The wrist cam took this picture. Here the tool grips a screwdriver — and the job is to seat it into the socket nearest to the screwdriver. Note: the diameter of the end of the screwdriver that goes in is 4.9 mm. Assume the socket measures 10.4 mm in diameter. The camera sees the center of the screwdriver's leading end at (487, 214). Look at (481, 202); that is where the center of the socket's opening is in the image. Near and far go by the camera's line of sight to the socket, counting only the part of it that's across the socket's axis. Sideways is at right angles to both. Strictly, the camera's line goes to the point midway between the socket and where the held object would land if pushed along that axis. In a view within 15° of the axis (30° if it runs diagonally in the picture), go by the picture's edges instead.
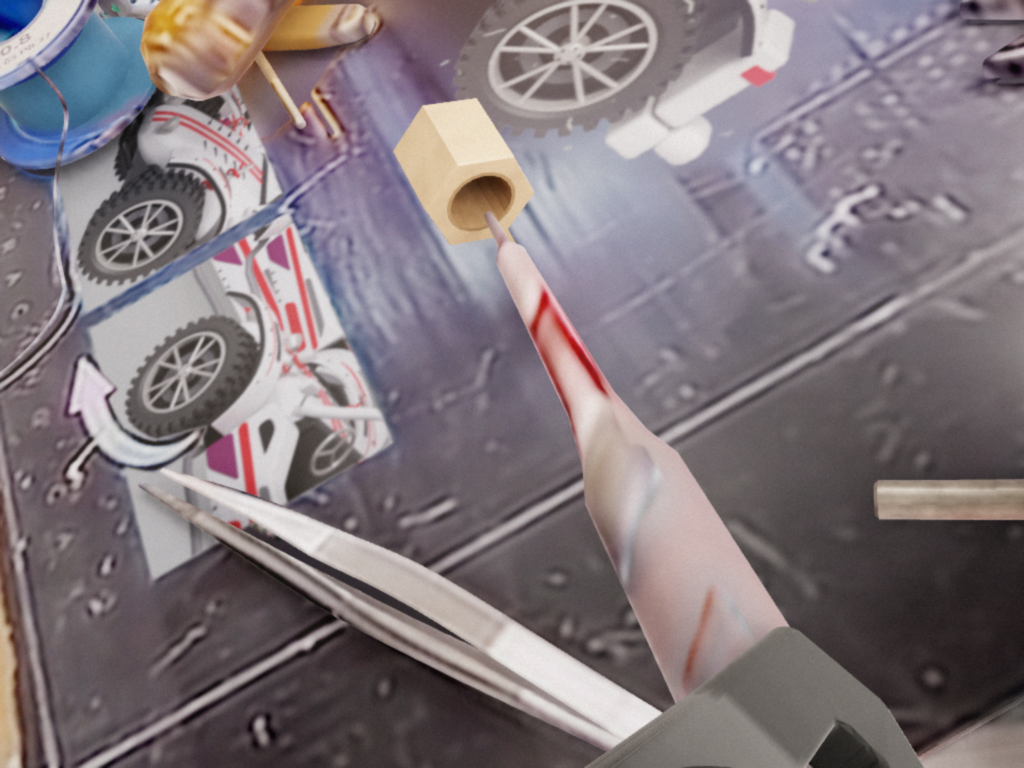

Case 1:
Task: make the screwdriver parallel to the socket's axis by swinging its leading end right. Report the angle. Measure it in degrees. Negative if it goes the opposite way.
-1

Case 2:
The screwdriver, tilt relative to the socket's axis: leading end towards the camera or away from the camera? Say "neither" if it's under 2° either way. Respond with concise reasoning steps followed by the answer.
If it were straight, the screwdriver would be seen about 46° from end-on
It's seen about 41° from end-on
Its tail end leans 46 - 41 = 5° towards the camera, so its leading end points away from the camera
So: Away

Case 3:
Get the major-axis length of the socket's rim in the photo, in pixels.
65

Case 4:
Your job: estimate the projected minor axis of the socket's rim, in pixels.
47

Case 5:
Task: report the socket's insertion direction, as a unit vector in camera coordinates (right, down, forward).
[-0.38, -0.71, 0.60]

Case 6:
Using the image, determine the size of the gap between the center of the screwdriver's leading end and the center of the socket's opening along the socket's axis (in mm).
3.0

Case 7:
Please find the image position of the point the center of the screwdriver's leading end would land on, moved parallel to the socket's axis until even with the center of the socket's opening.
(480, 202)

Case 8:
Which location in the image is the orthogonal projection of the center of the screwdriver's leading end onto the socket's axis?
(488, 214)

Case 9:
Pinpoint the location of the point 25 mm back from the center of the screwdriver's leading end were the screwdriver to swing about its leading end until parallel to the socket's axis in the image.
(550, 320)
